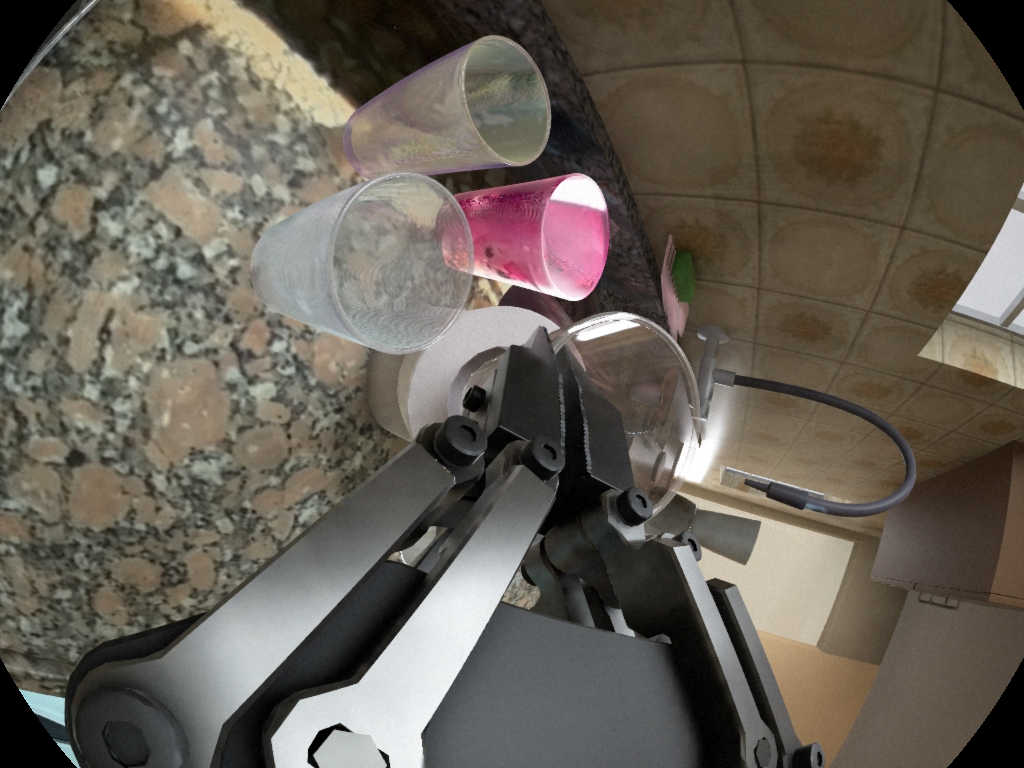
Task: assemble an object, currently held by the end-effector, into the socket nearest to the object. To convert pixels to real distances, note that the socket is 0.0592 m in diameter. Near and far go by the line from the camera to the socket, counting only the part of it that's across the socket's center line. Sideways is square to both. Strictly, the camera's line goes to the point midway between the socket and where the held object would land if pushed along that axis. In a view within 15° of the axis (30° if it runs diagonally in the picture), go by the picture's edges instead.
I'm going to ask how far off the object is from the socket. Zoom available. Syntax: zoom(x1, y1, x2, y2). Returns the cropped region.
zoom(350, 250, 670, 570)
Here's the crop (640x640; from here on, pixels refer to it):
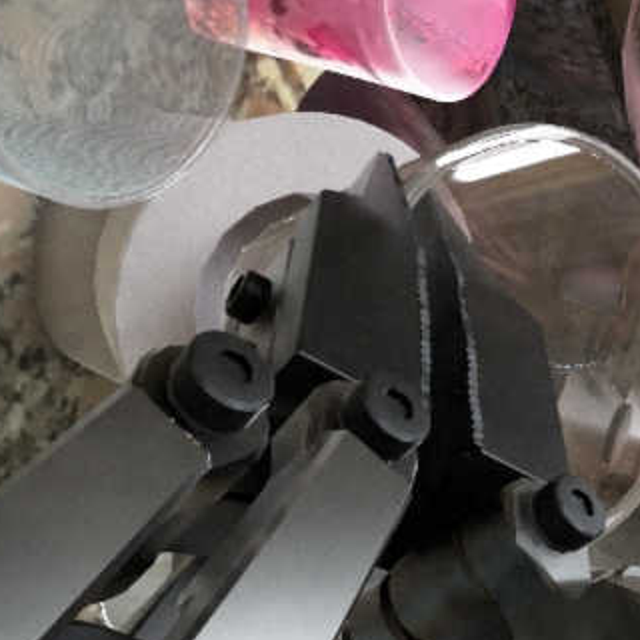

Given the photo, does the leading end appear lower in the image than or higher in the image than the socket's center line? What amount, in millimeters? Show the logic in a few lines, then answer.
Leading end at (316, 315), socket at (310, 309)
Gap along the axis ≈ 4.4 mm
Pushed straight in, it lands at (310, 312)
Its miss has a component of 2.3 px toward the bottom of the picture
Scale that way ≈ 3.99 px/mm
Offset = 2.3 / 3.99 = 0.6 mm
So: Lower, 0.6 mm

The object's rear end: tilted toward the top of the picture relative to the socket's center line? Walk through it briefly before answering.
Leading end at (316, 315)
50 mm back along its center line: (413, 330)
If it were straight, that would be at (405, 362)
The difference has a component of 32.0 px toward the top of the picture
At about 5.31 px/mm, that's 32.0 / 5.31 = 6.0 mm
Its rear end leans asin(6.0 / 50) = 7° that way, so its leading end points toward the bottom of the picture
So: Yes

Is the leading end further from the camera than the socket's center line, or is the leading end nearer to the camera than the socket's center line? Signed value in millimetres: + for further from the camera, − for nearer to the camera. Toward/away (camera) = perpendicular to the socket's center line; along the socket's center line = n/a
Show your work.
Leading end at (316, 315), socket at (310, 309)
Gap along the axis ≈ 4.4 mm
Pushed straight in, it lands at (310, 312)
Its miss has a component of 1.4 px further from the camera
Scale that way ≈ 3.71 px/mm
Offset = 1.4 / 3.71 = 0.4 mm
So: 0.4

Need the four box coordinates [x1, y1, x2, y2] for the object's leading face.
[217, 215, 406, 414]

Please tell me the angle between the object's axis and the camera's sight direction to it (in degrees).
22 degrees

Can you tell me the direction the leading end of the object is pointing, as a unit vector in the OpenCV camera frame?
[-0.38, 0.00, 0.93]

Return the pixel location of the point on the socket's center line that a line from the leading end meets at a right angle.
(315, 312)

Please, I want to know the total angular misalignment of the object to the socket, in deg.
7 degrees
